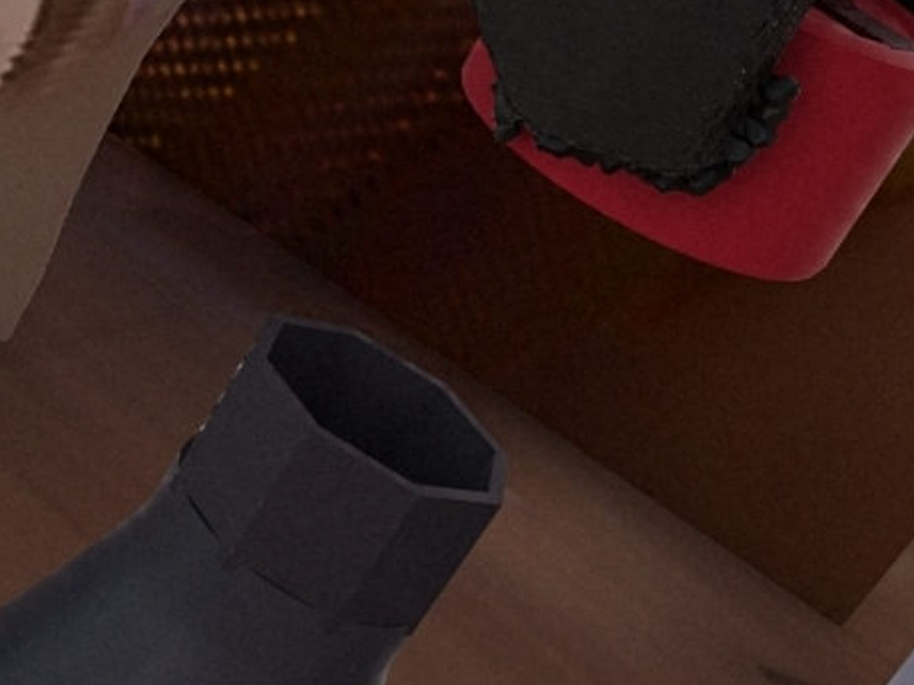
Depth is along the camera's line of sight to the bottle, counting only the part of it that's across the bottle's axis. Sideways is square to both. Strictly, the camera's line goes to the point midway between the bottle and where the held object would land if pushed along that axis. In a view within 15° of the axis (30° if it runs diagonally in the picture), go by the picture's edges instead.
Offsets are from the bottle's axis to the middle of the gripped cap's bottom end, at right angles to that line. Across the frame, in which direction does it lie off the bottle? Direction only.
right
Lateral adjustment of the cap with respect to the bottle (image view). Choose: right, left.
Left
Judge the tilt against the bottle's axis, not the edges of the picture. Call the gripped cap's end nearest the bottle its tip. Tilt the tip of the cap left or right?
Left
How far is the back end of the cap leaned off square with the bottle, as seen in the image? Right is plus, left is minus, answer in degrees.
-2°
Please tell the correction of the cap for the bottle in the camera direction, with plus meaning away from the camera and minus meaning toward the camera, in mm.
+2.8 mm
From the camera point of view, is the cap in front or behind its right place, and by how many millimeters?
In front, 2.8 mm
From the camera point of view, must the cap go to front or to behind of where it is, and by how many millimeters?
To behind, 2.8 mm
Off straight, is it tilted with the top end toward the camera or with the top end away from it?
Top toward
